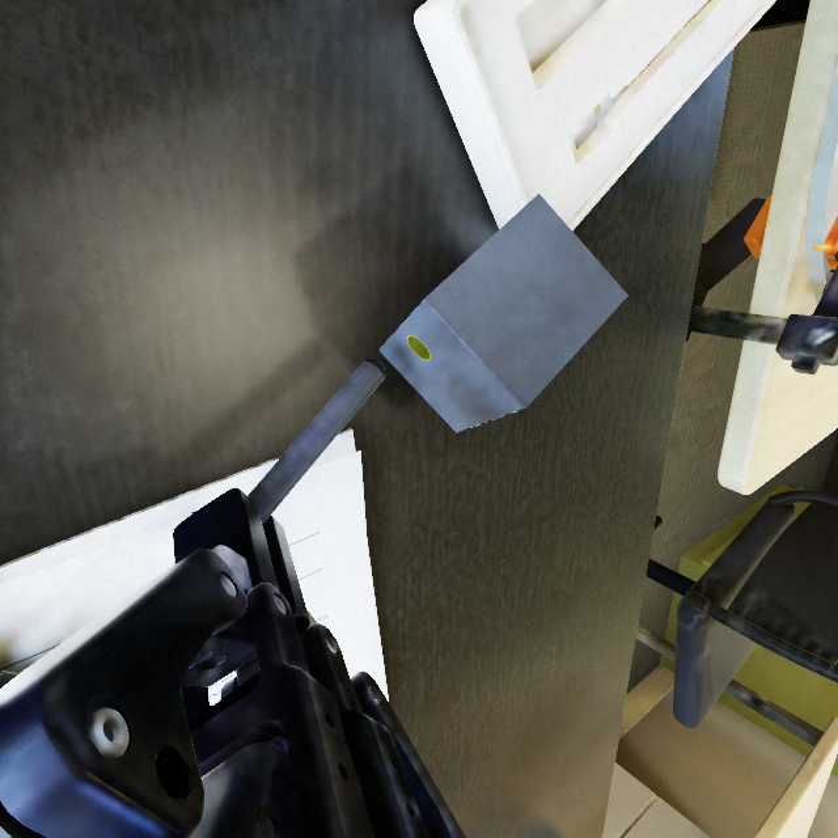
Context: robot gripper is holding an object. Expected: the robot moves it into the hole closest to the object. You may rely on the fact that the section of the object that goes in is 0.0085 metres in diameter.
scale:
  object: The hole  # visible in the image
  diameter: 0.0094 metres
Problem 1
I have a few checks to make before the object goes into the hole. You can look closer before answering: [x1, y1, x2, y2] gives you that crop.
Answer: [270, 260, 450, 440]
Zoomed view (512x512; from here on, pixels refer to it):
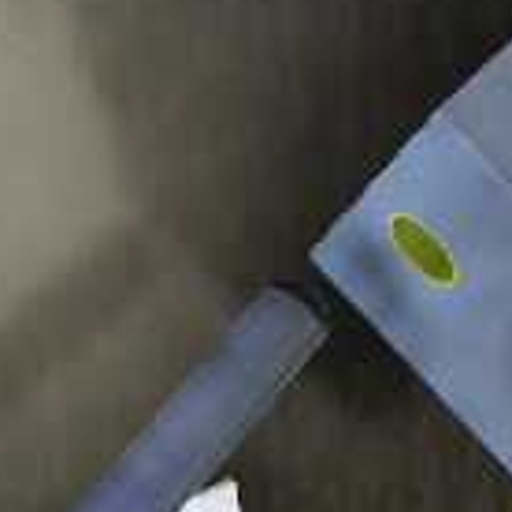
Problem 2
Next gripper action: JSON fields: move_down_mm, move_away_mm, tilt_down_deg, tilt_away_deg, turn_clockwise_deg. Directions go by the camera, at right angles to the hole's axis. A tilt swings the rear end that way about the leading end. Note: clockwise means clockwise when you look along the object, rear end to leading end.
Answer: {"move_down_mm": 5.1, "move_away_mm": -6.0, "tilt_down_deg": -6, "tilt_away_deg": 5, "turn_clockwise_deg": 0}
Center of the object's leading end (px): [312, 292]
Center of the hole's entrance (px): [422, 250]
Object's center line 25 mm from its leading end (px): [173, 457]
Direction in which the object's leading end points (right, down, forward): [0.56, -0.73, 0.39]
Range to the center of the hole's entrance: 18.8 cm
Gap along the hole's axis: 10.6 mm
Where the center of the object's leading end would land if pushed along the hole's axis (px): [376, 231]
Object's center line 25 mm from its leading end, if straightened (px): [151, 444]
